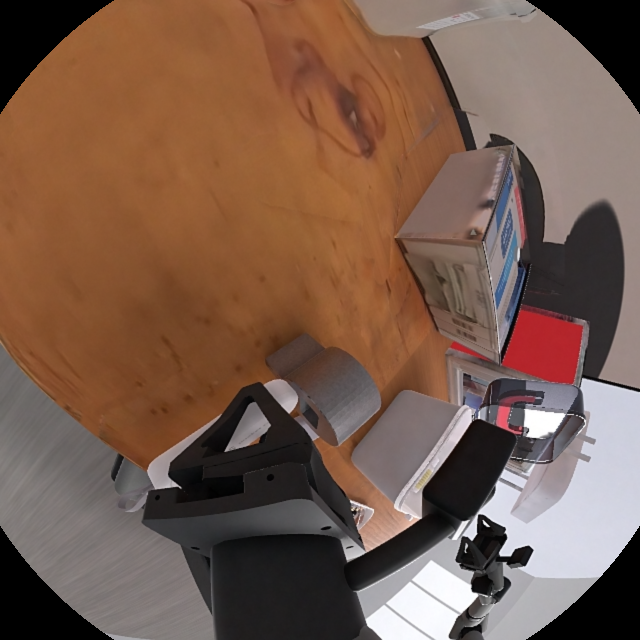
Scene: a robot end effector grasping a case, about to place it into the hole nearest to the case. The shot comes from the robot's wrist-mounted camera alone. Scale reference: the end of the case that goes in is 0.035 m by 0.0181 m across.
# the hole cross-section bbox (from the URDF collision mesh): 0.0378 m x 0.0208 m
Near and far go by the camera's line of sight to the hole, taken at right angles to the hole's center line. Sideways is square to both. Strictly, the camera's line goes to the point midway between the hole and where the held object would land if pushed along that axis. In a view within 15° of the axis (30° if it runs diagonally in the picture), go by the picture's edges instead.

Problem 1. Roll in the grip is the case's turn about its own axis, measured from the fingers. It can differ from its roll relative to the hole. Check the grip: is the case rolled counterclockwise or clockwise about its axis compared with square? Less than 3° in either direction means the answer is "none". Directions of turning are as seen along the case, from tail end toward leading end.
clockwise
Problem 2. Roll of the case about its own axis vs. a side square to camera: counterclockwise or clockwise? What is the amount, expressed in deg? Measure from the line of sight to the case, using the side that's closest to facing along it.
counterclockwise, 21°
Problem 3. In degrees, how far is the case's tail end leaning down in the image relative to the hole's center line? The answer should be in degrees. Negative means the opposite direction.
1
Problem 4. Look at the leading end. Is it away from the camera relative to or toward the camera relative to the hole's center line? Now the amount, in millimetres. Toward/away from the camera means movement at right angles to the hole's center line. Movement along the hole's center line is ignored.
Hard to tell from this view: somewhere between 25.0 mm toward and 10.0 mm toward. I'd look again from closer, or from another side.
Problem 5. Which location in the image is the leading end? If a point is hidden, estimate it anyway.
(292, 389)
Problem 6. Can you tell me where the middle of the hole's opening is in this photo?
(308, 413)
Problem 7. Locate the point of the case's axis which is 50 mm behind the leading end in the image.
(234, 431)
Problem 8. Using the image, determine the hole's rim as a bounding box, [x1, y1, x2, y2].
[299, 394, 319, 430]
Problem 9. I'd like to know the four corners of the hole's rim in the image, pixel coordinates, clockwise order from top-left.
(299, 394), (319, 416), (316, 430), (300, 411)
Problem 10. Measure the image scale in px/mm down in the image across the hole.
1.3
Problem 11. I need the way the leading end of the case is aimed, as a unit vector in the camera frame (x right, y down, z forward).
[0.74, -0.49, 0.46]
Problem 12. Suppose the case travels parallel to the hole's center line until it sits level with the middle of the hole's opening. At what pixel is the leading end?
(293, 388)
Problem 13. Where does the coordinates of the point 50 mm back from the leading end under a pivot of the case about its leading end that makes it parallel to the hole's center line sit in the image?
(233, 430)
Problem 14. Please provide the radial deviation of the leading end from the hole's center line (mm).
24.6 mm
